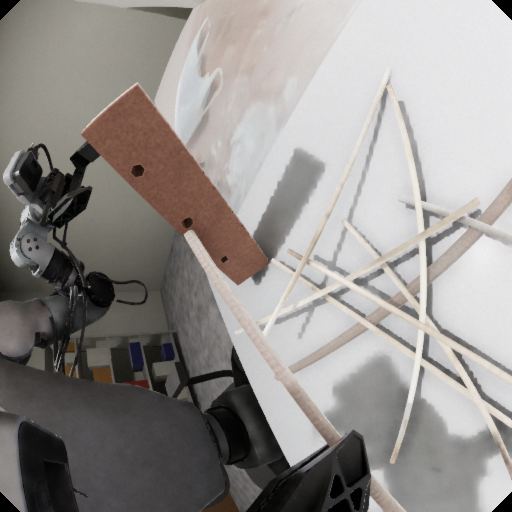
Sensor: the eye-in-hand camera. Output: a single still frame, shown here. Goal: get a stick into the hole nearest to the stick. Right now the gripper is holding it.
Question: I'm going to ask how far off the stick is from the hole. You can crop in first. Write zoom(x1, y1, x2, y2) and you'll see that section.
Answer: zoom(150, 190, 250, 290)
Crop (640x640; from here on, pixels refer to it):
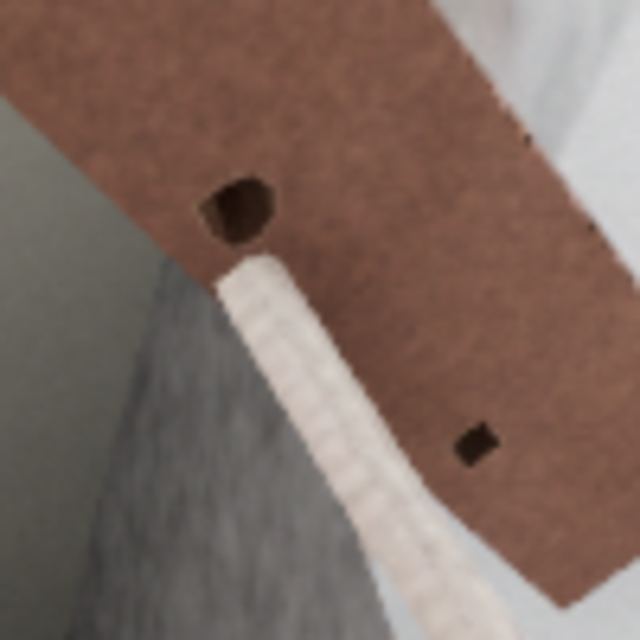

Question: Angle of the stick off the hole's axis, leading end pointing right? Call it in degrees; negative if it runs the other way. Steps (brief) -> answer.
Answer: Leading end at [253, 285]
30 mm back along its center line: [395, 514]
If it were straight, that would be at [345, 516]
The difference has a component of 46.8 px right
At about 12.78 px/mm, that's 46.8 / 12.78 = 3.7 mm
Its back end leans asin(3.7 / 30) = 7° that way, so its leading end points left
Answer: -7

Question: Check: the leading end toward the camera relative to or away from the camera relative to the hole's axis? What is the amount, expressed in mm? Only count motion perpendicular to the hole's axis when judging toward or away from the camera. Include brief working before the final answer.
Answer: Leading end at [253, 285], hole at [242, 211]
Gap along the axis ≈ 8.3 mm
Pushed straight in, it lands at [233, 234]
Its miss has a component of 18.0 px away from the camera
Scale that way ≈ 8.44 px/mm
Offset = 18.0 / 8.44 = 2.1 mm
Answer: Away, 2.1 mm

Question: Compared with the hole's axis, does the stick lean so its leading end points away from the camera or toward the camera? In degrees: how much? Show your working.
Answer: Leading end at [253, 285]
30 mm back along its center line: [395, 514]
If it were straight, that would be at [345, 516]
The difference has a component of 21.1 px away from the camera
At about 8.48 px/mm, that's 21.1 / 8.48 = 2.5 mm
Its back end leans asin(2.5 / 30) = 5° that way, so its leading end points toward the camera
Answer: Toward, 5°

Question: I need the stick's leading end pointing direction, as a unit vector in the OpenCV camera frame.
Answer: [-0.54, -0.65, 0.53]

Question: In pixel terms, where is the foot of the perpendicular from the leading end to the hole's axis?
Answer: [262, 262]
